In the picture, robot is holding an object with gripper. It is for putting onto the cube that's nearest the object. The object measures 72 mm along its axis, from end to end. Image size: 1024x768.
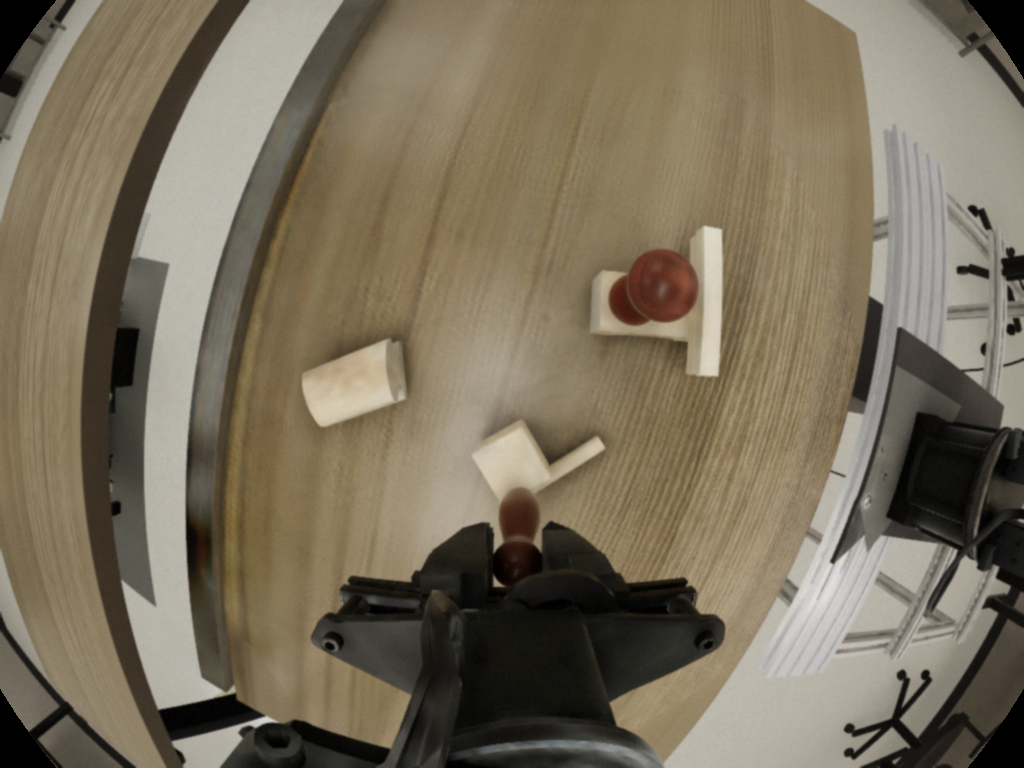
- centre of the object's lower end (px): (520, 503)
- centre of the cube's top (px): (511, 467)
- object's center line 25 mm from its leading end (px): (519, 522)
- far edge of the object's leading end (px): (519, 519)
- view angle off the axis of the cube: 16°
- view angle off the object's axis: 20°
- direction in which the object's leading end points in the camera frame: [0.03, -0.06, 1.00]
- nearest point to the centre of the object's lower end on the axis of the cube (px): (511, 469)
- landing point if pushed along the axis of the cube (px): (520, 500)
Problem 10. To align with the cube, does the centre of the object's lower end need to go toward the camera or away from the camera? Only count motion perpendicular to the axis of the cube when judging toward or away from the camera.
toward
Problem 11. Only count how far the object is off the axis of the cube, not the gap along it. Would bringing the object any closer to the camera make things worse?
No
